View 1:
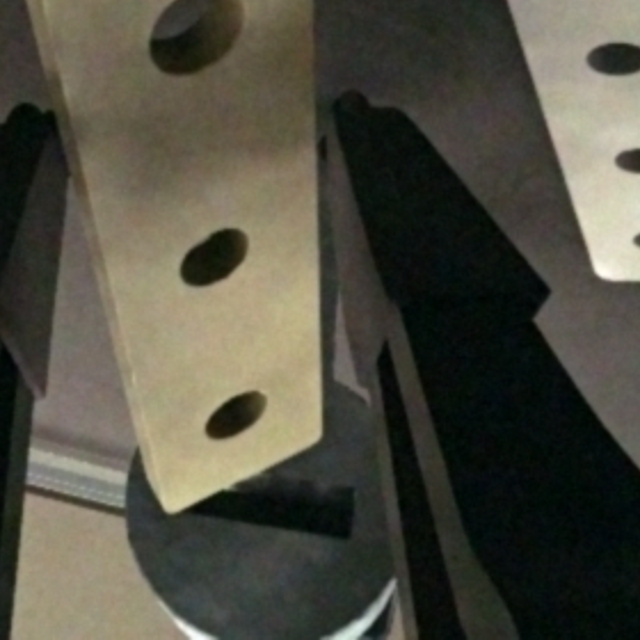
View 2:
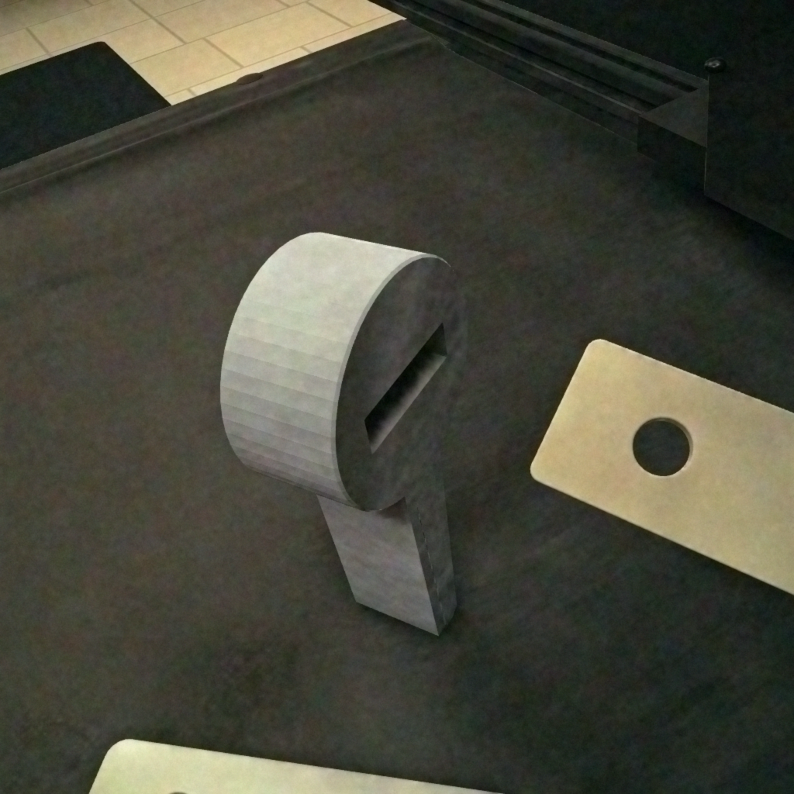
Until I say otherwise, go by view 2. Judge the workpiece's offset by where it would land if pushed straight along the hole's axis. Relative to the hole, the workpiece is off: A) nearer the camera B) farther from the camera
B
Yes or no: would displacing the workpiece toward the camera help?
Yes
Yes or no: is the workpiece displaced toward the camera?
No
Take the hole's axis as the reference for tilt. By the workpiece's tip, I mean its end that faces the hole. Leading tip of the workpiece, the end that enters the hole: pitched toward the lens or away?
Toward the lens
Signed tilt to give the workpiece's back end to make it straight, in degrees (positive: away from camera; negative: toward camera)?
-12.4°
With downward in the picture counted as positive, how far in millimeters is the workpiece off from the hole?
-3.4 mm
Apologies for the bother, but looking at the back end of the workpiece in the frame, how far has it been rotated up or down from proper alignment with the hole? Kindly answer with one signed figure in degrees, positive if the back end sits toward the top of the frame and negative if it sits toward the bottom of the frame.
-7.9°
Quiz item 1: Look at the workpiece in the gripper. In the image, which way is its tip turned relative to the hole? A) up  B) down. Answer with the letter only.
A
